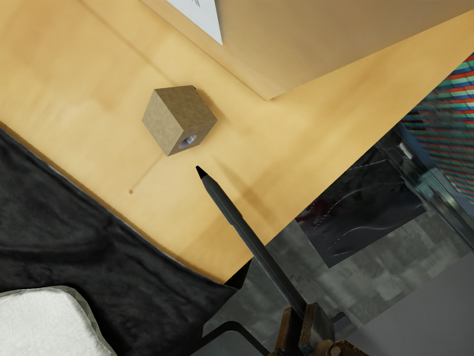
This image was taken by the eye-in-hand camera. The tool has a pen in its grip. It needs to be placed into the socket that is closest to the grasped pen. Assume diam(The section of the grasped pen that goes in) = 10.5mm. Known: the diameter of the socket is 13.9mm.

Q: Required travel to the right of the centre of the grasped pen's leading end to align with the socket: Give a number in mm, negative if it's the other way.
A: 5.1
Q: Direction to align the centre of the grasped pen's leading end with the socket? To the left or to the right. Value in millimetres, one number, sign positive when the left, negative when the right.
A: -5.1
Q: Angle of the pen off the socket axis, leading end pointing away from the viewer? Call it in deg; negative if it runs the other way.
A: 0
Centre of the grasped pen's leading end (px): [196, 166]
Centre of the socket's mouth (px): [187, 141]
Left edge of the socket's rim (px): [179, 146]
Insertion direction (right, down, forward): [-0.59, -0.81, 0.08]
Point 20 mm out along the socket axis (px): [203, 163]
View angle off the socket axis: 71°
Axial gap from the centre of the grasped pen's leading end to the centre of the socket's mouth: 18.2 mm
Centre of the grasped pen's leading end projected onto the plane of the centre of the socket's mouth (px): [182, 146]
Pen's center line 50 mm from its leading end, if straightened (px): [237, 223]
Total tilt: 1°
